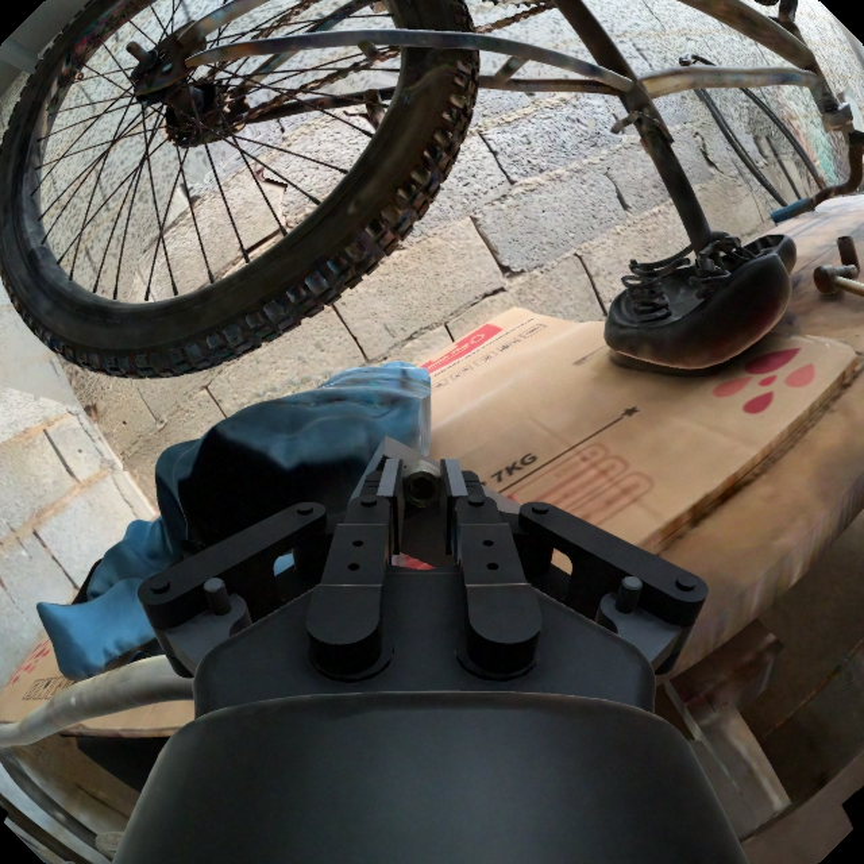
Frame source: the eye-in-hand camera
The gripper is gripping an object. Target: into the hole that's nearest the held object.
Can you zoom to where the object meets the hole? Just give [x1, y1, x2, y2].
[300, 400, 480, 580]
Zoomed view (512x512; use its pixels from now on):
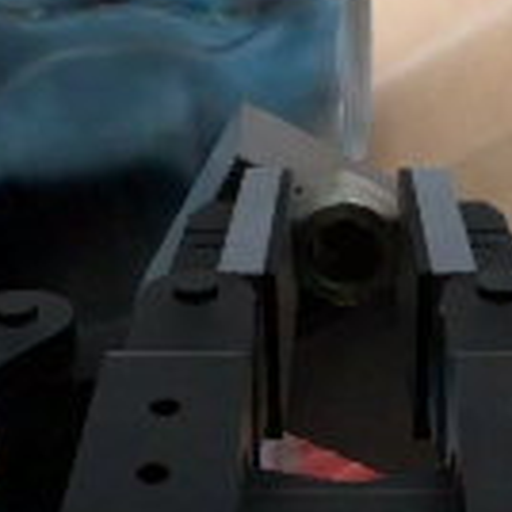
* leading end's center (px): [344, 222]
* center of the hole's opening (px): [291, 286]
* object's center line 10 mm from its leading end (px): [344, 250]
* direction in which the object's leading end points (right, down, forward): [-0.03, -0.26, 0.96]
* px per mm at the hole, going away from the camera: 6.0
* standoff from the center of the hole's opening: 3 mm
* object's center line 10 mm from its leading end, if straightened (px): [348, 251]
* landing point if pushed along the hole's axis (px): [342, 214]
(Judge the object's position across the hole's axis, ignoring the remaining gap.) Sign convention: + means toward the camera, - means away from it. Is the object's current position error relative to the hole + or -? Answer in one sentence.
The error is +.
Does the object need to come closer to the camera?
No.
